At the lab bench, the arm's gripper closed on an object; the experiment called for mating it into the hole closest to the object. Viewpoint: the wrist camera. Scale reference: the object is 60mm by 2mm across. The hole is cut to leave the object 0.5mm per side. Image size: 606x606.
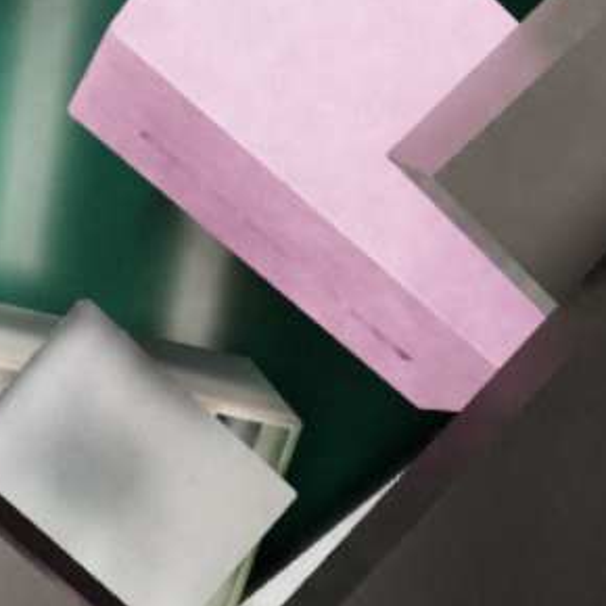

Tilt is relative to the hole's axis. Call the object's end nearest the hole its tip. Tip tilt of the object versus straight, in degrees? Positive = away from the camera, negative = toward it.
+3°

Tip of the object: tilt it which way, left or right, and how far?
4° to the left

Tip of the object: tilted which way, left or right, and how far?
4° to the right

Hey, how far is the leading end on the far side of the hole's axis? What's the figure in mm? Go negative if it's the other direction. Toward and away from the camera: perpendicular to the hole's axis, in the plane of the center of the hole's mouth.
27.7

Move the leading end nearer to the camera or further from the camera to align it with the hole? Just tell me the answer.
nearer

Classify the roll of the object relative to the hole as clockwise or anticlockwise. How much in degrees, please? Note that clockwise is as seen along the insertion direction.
1° anticlockwise

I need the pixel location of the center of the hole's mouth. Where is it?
[279, 250]

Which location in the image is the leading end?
[193, 397]

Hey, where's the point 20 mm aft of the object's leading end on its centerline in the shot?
[128, 471]

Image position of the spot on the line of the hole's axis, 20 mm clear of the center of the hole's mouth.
[208, 344]

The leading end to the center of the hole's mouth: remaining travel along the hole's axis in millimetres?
24.3 mm

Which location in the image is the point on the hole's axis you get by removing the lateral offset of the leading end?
[192, 364]

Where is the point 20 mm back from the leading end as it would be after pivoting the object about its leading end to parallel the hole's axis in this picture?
[133, 475]

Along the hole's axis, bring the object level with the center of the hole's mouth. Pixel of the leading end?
[266, 301]

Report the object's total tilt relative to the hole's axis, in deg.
5
